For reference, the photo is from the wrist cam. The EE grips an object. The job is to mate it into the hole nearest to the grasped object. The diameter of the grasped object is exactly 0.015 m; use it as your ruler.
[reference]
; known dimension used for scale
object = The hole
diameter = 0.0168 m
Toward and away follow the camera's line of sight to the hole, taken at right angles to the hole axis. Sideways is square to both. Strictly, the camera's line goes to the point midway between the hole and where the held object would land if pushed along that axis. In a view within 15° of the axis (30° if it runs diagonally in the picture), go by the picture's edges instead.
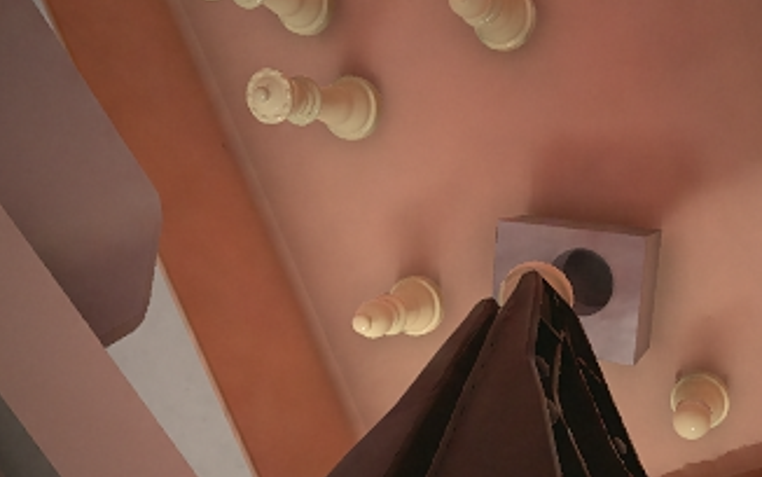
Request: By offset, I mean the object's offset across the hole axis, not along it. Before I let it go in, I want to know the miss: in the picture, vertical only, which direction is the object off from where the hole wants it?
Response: Up
